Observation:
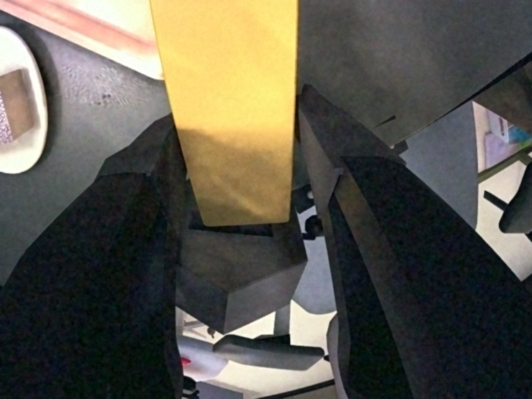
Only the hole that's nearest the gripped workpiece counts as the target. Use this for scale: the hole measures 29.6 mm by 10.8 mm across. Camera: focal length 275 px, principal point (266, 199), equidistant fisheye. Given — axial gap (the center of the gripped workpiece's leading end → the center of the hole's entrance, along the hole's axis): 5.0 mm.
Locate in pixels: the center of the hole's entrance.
(231, 222)
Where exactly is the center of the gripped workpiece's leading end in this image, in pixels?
(246, 213)
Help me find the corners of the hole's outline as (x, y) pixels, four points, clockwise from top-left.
(192, 209), (270, 217), (273, 236), (187, 228)
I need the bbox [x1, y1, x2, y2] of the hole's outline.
[187, 209, 273, 236]
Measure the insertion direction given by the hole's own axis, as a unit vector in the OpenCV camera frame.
[-0.17, 0.80, 0.57]
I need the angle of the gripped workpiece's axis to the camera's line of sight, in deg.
40
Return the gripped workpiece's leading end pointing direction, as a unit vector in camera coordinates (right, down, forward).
[0.02, 0.68, 0.73]
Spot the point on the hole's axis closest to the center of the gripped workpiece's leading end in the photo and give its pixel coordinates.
(232, 212)
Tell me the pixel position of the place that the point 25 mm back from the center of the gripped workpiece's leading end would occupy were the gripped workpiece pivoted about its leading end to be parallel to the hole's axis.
(257, 148)
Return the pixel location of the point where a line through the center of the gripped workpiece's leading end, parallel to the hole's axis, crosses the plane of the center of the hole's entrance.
(244, 224)
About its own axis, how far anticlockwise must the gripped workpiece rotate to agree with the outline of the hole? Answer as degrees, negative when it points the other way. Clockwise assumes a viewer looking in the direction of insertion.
0
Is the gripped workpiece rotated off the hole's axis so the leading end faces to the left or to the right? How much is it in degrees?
11° right
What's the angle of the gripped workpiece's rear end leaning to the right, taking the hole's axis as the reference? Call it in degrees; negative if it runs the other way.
-11
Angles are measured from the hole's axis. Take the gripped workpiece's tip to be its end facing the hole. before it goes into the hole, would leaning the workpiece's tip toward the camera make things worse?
no
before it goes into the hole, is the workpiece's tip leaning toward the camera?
no
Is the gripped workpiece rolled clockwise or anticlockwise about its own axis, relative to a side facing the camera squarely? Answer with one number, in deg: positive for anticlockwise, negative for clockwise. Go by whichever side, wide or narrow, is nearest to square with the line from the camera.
-5
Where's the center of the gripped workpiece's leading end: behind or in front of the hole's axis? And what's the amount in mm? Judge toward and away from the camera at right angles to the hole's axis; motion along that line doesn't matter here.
0 mm
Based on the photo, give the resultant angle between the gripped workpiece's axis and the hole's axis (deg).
16
